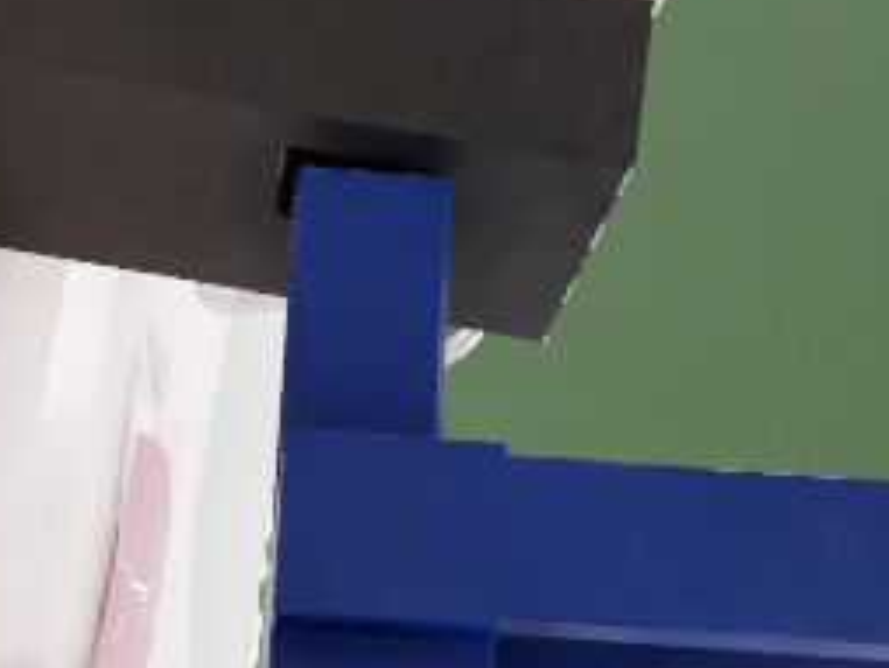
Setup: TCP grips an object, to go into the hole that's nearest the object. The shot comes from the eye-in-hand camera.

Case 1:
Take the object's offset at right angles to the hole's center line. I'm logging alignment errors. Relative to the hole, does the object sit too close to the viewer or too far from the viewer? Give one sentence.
It sits too close to the viewer.

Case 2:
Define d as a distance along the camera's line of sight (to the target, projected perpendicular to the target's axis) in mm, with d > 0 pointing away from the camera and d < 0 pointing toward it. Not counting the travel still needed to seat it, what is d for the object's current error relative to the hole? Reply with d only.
-4

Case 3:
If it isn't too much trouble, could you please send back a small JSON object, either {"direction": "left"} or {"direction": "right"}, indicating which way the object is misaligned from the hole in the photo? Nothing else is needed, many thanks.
{"direction": "right"}

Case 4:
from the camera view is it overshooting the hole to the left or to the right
to the right

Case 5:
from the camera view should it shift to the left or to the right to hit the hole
to the left

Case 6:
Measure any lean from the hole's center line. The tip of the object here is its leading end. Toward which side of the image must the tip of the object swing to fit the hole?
Right

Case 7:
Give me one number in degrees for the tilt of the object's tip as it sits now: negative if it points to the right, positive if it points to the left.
+6°

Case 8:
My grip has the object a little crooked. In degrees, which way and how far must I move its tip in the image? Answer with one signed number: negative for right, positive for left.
-6°
